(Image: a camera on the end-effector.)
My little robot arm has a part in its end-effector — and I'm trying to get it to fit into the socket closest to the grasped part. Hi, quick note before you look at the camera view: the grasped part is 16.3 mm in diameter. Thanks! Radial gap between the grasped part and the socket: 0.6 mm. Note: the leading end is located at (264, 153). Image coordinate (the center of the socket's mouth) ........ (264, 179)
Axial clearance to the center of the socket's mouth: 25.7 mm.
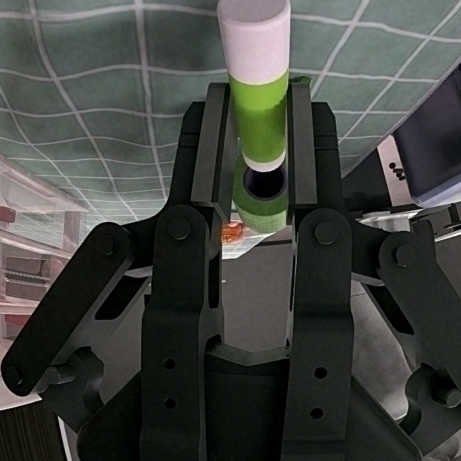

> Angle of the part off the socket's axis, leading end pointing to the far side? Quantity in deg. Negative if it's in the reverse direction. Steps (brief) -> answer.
If it were straight, the part would be seen about 23° from end-on
It's seen about 28° from end-on
Its rear end leans 28 - 23 = 5° to the far side, so its leading end points to the near side
Answer: -5

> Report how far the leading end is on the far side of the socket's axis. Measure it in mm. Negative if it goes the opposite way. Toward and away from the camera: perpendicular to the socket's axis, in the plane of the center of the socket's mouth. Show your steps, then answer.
Leading end at (264, 153), socket at (264, 179)
Gap along the axis ≈ 25.7 mm
Pushed straight in, it lands at (265, 175)
Its miss has a component of 4.2 px to the far side
Scale that way ≈ 2.06 px/mm
Offset = 4.2 / 2.06 = 2.0 mm
Answer: 2.0

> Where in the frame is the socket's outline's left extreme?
(245, 180)

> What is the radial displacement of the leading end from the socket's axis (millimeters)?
2.0
